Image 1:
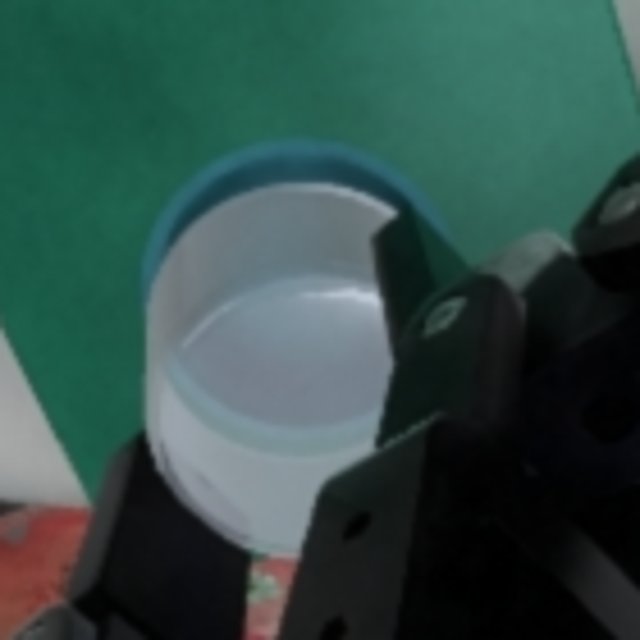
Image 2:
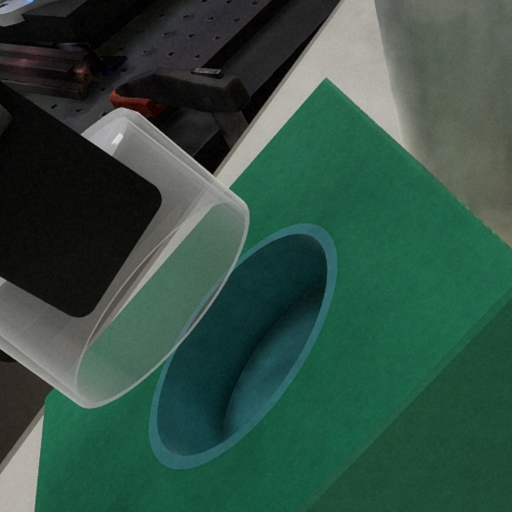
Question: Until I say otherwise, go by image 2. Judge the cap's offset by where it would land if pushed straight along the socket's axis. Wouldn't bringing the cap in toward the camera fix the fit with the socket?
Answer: Yes

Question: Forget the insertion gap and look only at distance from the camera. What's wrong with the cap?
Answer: Too far from the camera.

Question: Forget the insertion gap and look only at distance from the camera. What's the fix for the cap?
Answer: Move it toward the camera.

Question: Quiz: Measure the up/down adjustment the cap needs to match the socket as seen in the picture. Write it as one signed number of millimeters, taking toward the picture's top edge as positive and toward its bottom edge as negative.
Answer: +1 mm

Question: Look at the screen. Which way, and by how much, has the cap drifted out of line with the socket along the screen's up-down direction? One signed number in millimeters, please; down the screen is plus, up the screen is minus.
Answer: +1 mm

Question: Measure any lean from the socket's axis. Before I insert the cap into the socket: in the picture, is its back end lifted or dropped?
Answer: Lifted
